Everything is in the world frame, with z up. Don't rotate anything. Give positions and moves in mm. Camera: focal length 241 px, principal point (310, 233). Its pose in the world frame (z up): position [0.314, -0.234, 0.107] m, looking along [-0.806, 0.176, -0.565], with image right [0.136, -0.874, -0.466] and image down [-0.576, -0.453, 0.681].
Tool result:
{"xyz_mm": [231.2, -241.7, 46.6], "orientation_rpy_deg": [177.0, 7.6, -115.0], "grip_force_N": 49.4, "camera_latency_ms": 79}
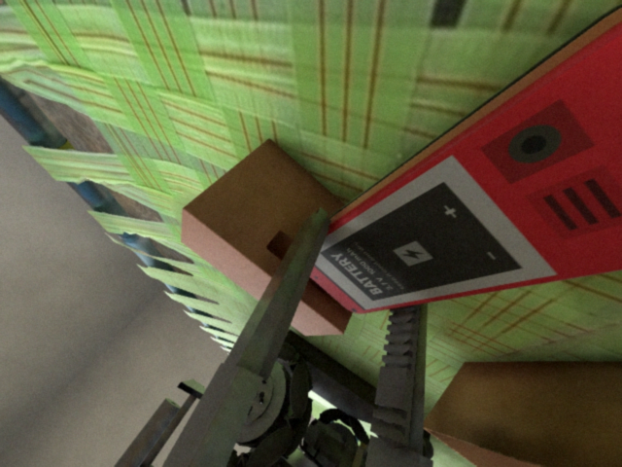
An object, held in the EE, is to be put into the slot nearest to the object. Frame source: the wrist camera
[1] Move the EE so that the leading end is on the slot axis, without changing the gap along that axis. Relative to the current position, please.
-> [3.6, 8.8, 0.0]
